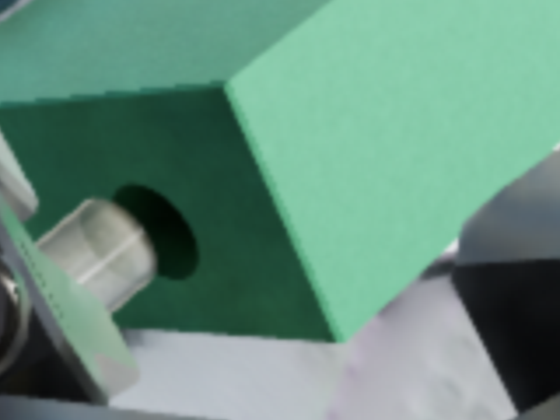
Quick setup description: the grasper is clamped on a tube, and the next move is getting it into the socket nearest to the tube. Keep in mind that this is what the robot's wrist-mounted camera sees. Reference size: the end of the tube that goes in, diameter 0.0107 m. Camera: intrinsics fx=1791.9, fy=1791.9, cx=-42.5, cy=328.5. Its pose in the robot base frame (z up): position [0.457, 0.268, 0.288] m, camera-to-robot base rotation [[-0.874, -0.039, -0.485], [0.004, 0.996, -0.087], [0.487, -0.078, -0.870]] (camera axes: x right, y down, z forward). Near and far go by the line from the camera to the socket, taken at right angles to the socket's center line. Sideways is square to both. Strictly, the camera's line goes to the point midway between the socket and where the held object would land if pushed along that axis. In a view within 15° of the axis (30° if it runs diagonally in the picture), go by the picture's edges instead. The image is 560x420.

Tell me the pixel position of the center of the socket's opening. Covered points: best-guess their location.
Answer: [154, 232]
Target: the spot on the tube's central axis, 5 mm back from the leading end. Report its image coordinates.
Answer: [86, 267]
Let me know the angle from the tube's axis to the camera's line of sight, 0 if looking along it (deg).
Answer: 58
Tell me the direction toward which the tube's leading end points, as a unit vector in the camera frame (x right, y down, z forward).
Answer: [0.69, -0.57, 0.45]
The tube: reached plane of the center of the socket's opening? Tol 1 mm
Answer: no
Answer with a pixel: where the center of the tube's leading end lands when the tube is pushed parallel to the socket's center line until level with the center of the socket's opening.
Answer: [135, 226]
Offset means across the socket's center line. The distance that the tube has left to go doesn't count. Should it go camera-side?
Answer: Yes.
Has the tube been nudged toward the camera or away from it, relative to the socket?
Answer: Away from it
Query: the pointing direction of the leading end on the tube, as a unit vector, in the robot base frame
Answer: [-0.80, -0.60, -0.01]
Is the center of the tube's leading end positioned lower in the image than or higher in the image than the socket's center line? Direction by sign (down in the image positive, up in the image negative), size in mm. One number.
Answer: -1.7
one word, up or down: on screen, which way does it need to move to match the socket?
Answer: down
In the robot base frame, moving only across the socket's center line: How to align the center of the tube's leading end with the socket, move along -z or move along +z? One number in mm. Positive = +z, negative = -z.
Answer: 2.5
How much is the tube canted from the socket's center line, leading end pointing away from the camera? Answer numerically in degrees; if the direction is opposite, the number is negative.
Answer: 0
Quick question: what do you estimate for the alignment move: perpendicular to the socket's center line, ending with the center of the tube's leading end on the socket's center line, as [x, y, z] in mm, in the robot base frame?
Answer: [-0.7, 0.9, 2.5]
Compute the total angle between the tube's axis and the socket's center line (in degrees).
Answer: 1
